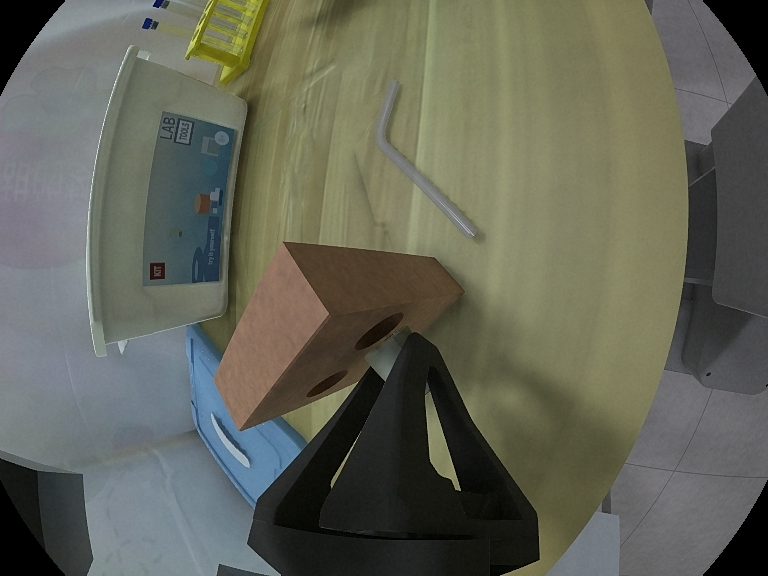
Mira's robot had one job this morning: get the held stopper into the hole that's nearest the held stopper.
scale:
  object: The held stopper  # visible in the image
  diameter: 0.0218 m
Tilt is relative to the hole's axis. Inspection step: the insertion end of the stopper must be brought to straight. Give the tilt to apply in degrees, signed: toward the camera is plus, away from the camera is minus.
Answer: -14°

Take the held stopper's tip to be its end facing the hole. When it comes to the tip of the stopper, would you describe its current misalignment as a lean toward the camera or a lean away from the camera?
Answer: Toward

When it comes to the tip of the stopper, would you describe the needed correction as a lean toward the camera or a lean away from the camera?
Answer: Away
